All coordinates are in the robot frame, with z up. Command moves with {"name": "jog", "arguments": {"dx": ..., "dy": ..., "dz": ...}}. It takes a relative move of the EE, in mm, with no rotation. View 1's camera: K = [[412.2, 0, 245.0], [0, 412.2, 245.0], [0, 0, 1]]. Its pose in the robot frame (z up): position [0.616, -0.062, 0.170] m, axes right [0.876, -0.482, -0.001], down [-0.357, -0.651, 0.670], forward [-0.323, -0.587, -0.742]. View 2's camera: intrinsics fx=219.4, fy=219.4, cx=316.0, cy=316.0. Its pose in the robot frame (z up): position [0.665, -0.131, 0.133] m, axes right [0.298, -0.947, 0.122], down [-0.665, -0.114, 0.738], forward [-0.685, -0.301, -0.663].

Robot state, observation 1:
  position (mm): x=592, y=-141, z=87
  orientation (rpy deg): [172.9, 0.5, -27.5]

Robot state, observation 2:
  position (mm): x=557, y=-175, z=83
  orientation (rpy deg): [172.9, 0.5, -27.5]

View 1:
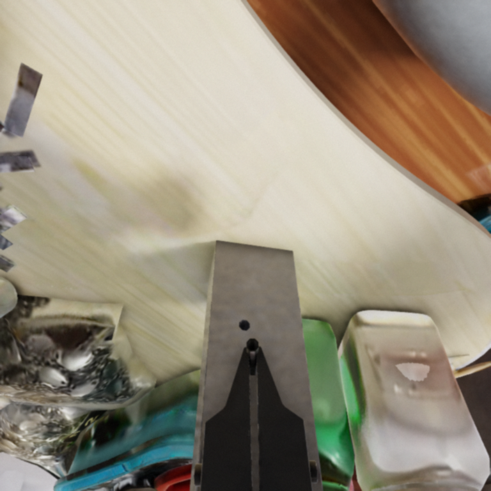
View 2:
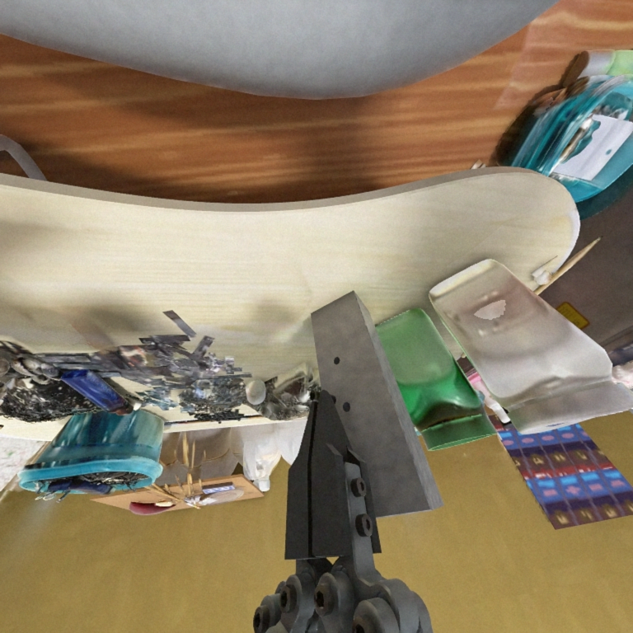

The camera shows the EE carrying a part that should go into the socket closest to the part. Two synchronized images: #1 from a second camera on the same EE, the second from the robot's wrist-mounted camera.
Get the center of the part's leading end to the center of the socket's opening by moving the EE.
{"name": "jog", "arguments": {"dx": -11, "dy": -13, "dz": 0}}
